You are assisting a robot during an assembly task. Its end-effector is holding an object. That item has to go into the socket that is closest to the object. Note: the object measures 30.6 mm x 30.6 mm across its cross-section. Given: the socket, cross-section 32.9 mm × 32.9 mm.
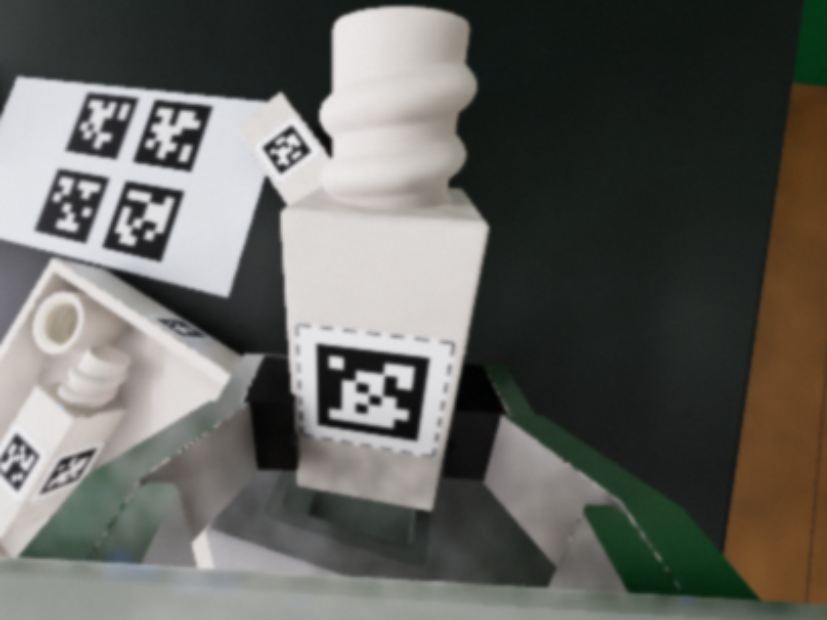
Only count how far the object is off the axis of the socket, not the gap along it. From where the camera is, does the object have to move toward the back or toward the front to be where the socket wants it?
back
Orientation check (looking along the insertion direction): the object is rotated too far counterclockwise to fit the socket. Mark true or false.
True
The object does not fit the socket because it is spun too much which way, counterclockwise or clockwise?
counterclockwise
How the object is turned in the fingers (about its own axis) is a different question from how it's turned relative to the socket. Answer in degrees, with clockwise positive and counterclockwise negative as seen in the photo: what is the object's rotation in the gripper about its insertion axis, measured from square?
+8°
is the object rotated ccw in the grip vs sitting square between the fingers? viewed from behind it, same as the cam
no
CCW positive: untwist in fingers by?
+8°
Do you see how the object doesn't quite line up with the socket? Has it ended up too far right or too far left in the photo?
It's ended up too far right.
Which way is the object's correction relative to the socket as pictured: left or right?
Left
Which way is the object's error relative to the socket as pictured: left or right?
Right
